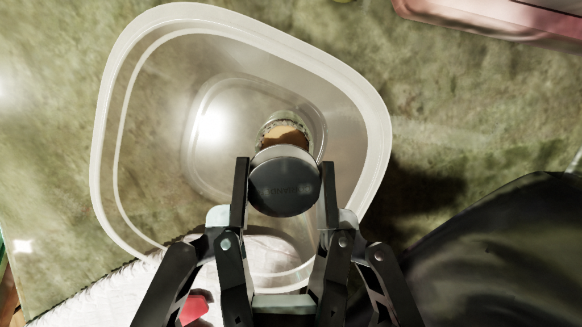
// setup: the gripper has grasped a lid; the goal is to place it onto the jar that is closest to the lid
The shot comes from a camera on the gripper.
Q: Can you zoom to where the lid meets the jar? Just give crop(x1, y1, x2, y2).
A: crop(200, 100, 380, 280)
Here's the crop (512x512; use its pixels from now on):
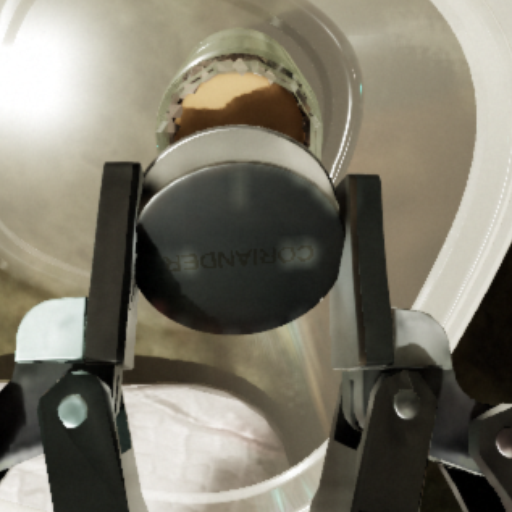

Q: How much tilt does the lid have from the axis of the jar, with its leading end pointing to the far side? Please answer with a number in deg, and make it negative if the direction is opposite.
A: -12

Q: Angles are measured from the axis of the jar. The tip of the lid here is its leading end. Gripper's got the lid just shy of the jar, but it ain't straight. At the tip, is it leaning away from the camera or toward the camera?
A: Toward

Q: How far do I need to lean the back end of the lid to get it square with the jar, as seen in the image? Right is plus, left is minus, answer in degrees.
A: -3°

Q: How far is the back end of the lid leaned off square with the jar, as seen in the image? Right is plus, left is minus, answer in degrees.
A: 3°

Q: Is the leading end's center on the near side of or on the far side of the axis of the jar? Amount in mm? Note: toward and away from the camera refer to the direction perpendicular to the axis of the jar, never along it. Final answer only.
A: Far side, 13 mm
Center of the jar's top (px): (239, 149)
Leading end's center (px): (235, 216)
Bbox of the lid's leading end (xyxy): [131, 123, 337, 294]
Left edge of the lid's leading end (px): (131, 219)
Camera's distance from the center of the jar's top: 13.7 cm
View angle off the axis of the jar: 15 degrees
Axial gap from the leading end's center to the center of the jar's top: 8 mm
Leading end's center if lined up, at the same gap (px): (239, 159)
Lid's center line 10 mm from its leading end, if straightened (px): (235, 234)
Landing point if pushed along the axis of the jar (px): (235, 203)
